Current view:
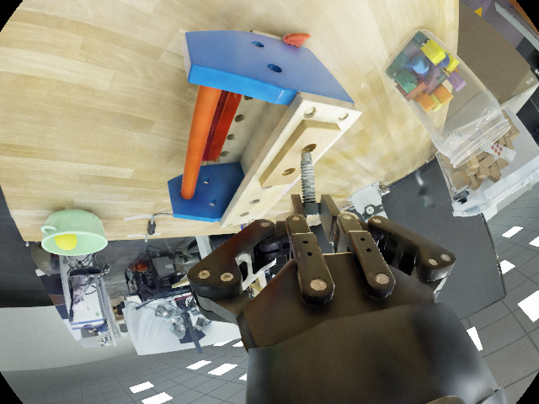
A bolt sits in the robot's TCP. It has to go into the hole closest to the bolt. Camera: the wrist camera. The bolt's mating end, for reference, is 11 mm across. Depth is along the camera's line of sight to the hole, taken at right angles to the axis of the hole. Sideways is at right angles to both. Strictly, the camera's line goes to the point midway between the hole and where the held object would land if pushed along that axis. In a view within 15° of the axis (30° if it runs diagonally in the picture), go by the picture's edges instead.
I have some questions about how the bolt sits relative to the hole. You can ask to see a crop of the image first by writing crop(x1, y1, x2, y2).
crop(270, 120, 370, 220)
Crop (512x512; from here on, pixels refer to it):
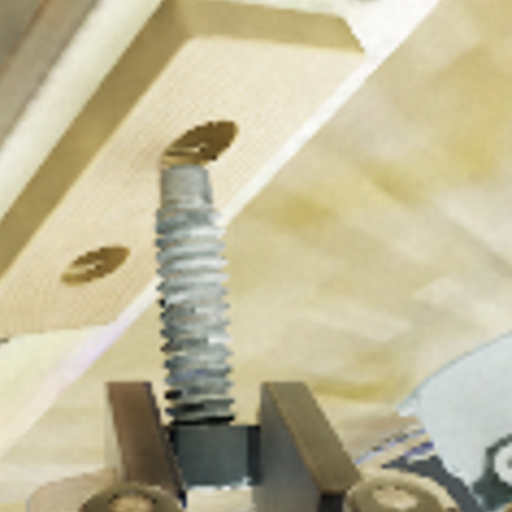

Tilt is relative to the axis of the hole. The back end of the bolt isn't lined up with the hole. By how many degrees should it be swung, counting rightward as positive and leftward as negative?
+21°

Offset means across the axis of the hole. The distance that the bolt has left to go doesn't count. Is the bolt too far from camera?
No

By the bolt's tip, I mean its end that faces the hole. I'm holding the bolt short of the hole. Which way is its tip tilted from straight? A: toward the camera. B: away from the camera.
A

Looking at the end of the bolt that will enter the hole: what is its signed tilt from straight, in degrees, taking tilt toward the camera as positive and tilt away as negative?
6°

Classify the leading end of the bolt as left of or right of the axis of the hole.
Left

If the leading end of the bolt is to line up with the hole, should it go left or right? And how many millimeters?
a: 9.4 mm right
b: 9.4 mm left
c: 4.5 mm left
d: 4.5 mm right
d
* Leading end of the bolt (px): (183, 170)
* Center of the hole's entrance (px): (201, 145)
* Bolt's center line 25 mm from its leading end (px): (195, 323)
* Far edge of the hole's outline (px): (209, 162)
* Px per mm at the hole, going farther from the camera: 2.7
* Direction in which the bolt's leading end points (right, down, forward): [-0.04, -0.99, 0.10]
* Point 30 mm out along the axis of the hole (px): (281, 301)
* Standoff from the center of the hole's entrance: 3.8 mm
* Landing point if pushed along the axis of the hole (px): (174, 152)
